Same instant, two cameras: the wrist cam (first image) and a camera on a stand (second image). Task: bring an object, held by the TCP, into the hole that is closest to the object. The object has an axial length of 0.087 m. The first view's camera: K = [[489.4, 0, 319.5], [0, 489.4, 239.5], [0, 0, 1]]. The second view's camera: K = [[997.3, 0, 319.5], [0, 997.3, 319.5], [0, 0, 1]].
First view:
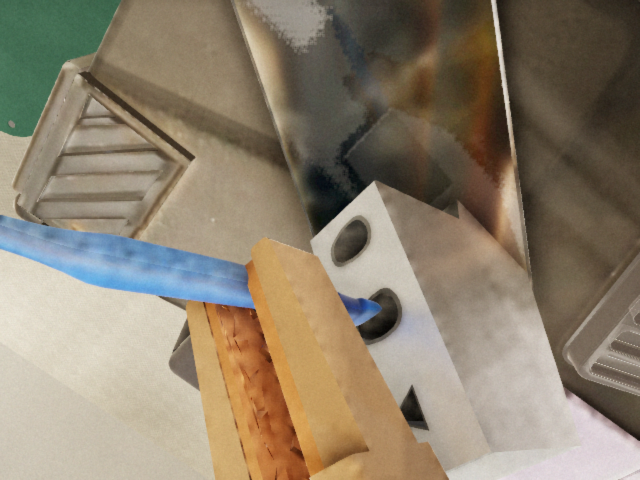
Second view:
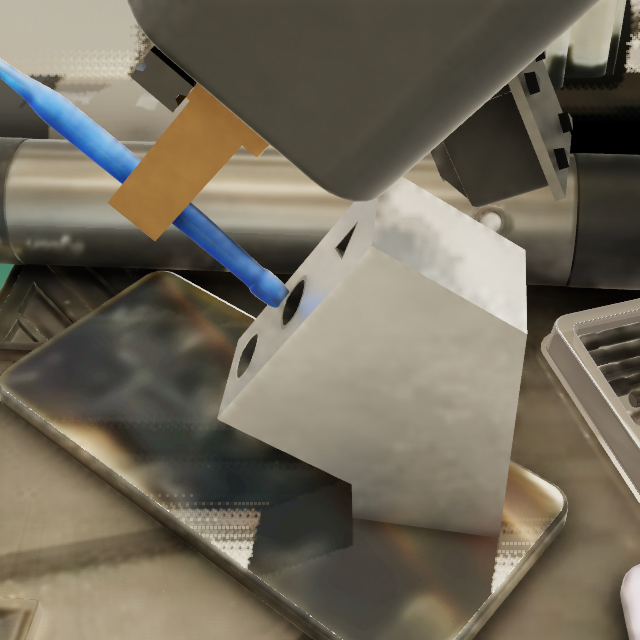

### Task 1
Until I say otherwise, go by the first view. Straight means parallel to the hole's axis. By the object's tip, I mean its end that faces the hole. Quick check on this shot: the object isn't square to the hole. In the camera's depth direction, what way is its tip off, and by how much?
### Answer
Away from the camera, 11.7°
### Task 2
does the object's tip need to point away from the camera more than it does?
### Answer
no
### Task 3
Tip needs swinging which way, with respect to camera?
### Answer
Toward the camera.
